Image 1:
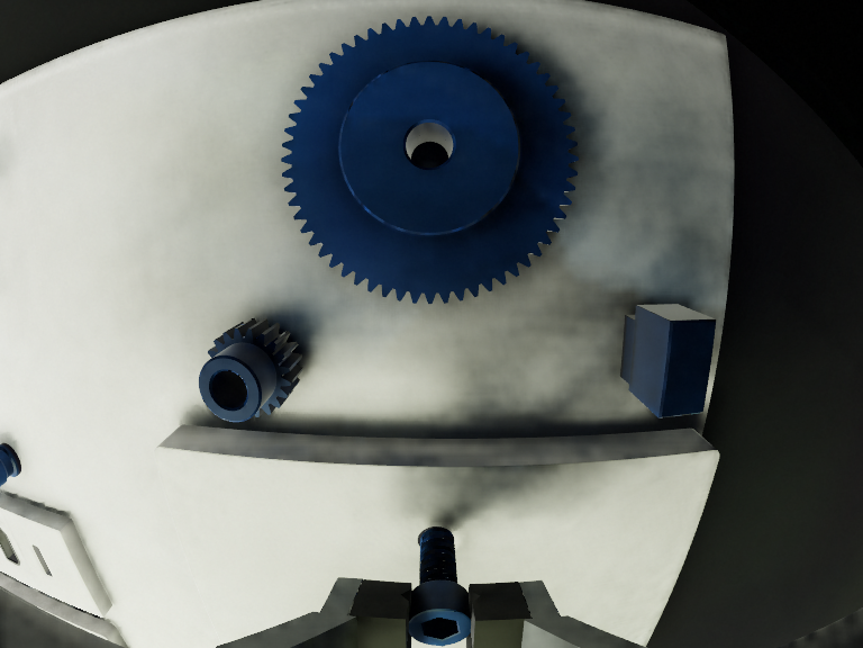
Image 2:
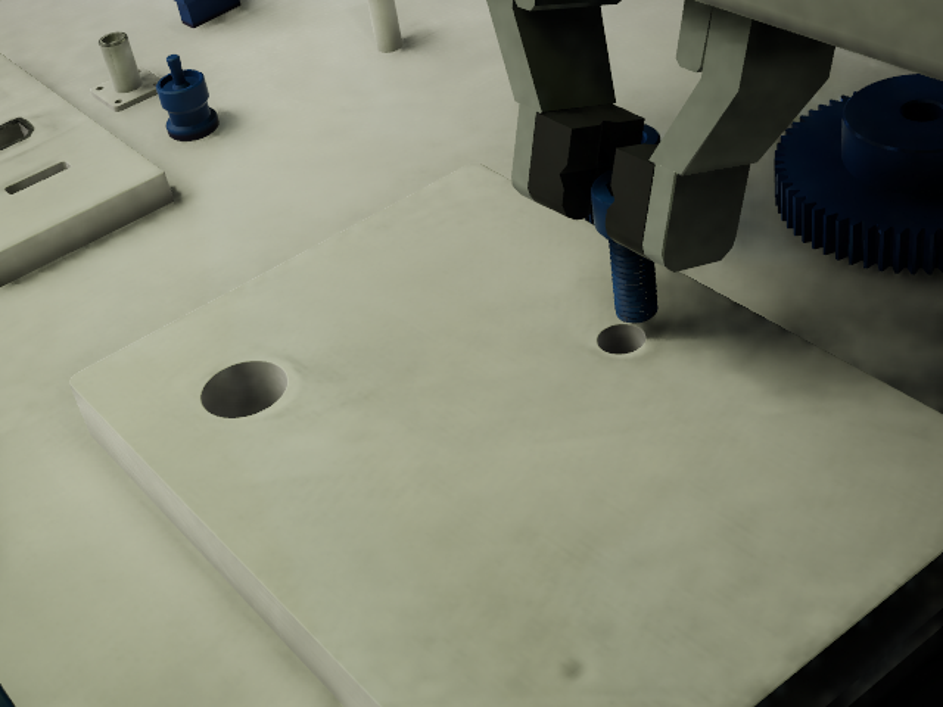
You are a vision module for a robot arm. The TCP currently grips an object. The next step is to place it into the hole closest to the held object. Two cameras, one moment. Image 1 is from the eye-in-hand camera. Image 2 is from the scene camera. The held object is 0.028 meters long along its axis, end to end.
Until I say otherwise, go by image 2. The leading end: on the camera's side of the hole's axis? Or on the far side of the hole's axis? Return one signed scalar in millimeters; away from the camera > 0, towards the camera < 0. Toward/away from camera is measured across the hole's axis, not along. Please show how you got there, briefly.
Image 2: leading end at (636, 310), hole at (621, 338)
Image 1: leading end at (437, 538), hole at (436, 540)
Let g be the gap along the axis, d the offset away from image 2's camera, and s the offset to the right in image 2
s ≈ 3.4 mm
In image 2 it looks 5.0 mm out along the axis: 0.79 g + 0.62 d = 5.0
In image 1 it looks -0.5 mm out along the axis: 0.65 g - 0.5 d - 0.57 s = -0.5
Solving: g = 4.3 mm, d = 2.6 mm
=> +2.6
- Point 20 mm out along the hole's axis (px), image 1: (436, 598)
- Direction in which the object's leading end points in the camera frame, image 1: [-0.01, -0.23, 0.97]
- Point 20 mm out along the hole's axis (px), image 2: (612, 251)
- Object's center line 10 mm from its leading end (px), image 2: (633, 267)
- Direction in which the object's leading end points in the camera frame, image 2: [0.14, 0.77, 0.62]
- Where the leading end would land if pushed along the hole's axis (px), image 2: (638, 328)
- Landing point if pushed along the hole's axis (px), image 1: (436, 527)
